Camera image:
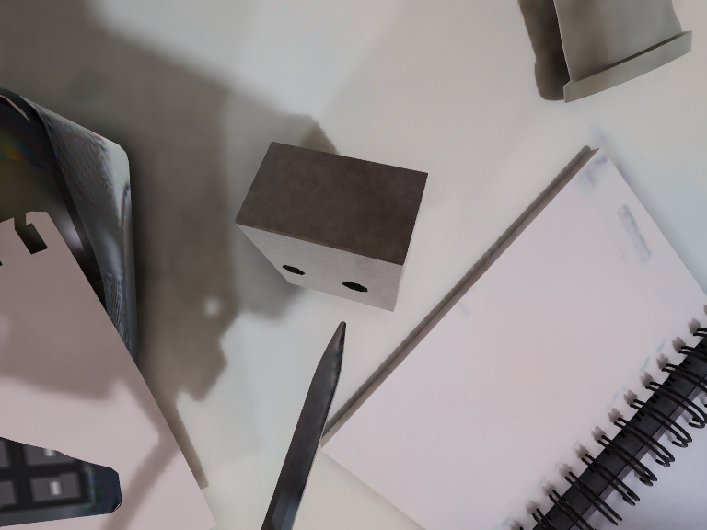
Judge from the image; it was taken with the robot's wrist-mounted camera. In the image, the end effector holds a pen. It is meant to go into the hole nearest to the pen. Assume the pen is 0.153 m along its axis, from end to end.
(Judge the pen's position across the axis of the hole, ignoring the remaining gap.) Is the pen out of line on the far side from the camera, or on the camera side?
On the camera side, 3.5 mm.
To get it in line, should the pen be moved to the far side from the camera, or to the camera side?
To the far side from the camera, 3.5 mm.
